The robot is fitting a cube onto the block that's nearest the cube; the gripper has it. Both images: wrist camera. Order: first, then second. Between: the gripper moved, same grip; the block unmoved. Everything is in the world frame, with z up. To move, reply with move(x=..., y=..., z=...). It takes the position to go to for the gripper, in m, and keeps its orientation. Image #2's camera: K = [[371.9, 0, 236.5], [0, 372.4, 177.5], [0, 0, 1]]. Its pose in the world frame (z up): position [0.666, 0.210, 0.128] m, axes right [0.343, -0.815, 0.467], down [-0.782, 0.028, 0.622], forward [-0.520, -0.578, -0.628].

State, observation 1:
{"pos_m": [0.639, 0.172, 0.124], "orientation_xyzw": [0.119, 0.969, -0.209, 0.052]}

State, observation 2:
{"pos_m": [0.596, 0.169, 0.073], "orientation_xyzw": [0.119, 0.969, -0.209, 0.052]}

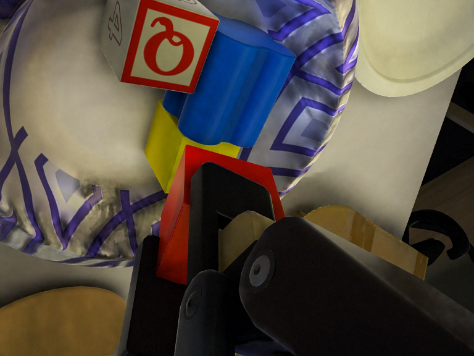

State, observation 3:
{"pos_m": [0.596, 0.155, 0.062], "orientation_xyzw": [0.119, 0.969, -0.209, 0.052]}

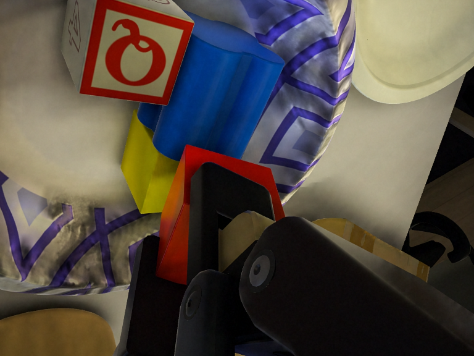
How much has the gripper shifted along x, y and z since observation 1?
[-0.043, -0.017, -0.062]
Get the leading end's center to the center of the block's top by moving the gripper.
move(x=0.585, y=0.155, z=0.045)
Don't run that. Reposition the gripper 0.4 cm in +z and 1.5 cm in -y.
move(x=0.596, y=0.140, z=0.066)
